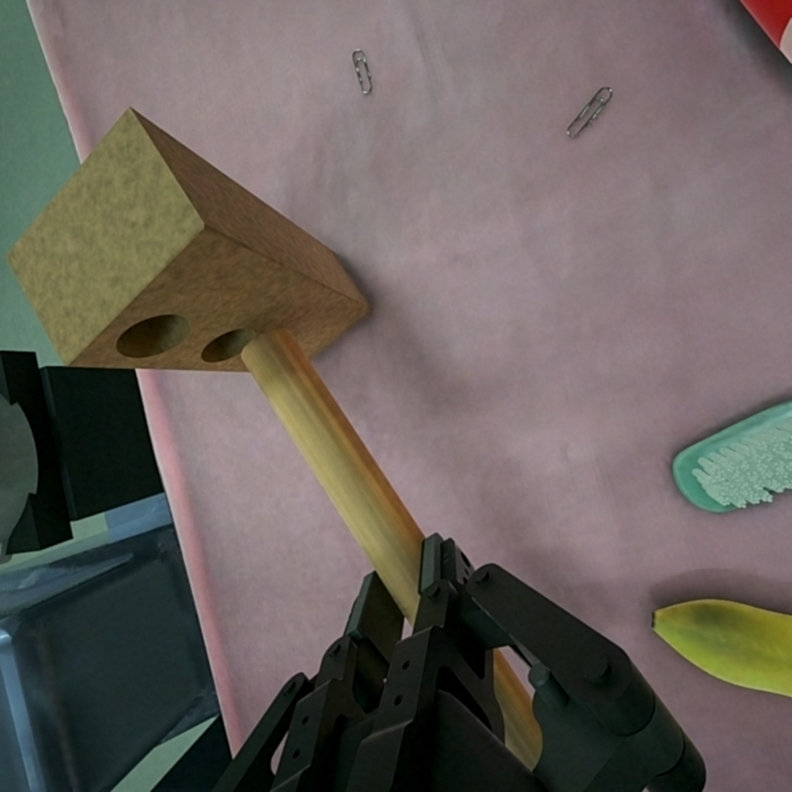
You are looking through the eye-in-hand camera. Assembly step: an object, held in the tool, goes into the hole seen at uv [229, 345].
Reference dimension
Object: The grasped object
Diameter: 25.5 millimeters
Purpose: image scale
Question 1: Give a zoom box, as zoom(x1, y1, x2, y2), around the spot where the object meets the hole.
zoom(110, 240, 400, 530)
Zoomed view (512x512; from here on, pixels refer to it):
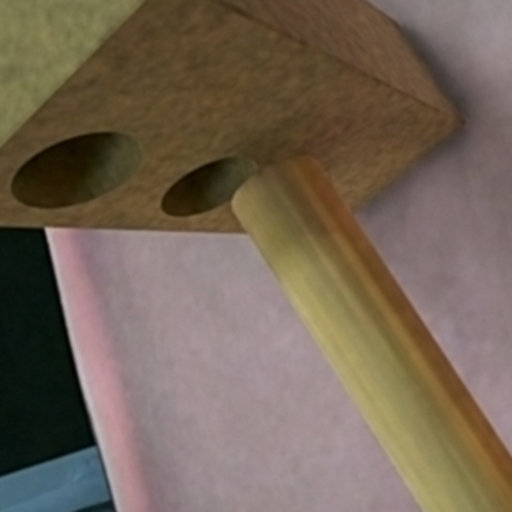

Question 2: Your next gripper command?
Move the object 14.5 mm left and 2.4 mm away from the camera. Then slide it straight in.
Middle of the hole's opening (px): [210, 187]
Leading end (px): [274, 183]
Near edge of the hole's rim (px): [196, 168]
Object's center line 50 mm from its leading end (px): [375, 339]
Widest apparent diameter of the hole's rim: 105 px
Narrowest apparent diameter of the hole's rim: 44 px
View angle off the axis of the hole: 65°
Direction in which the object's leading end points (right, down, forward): [-0.56, -0.82, 0.12]
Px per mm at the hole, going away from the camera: 1.7
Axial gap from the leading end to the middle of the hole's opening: 8.5 mm
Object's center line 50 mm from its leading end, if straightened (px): [373, 340]
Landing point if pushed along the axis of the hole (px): [258, 157]
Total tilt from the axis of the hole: 1°
